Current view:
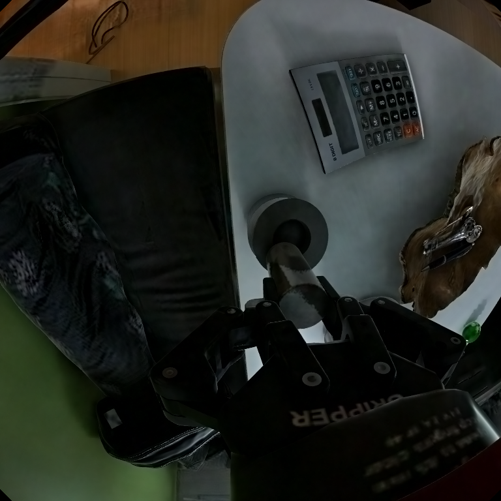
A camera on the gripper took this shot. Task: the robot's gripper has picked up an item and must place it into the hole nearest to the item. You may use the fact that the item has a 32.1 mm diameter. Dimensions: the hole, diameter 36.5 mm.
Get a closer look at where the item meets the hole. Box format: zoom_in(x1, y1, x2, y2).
zoom_in(200, 200, 350, 350)
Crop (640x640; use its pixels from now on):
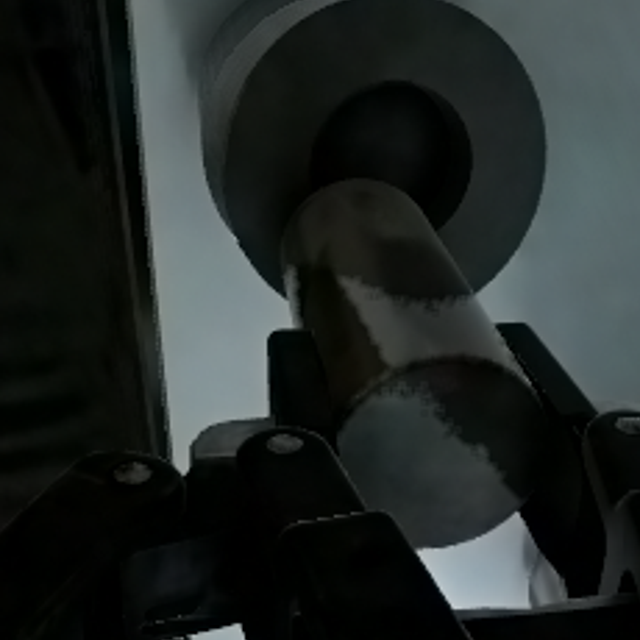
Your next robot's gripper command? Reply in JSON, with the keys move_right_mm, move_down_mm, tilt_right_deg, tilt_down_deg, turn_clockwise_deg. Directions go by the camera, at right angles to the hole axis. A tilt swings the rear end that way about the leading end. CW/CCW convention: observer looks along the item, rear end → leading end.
{"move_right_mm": 9.1, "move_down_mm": -17.0, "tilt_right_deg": 7, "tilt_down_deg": -5, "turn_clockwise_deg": 0}
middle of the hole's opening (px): (393, 165)
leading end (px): (356, 251)
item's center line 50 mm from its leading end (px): (399, 358)
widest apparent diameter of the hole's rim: 171 px
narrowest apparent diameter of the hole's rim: 159 px
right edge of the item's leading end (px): (430, 251)
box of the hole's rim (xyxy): [310, 80, 472, 247]
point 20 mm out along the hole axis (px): (424, 184)
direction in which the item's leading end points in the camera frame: [-0.01, -0.32, 0.95]
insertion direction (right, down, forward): [-0.14, -0.23, 0.96]
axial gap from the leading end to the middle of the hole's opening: 0.0053 m
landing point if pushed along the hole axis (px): (349, 244)
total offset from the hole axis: 0.0193 m
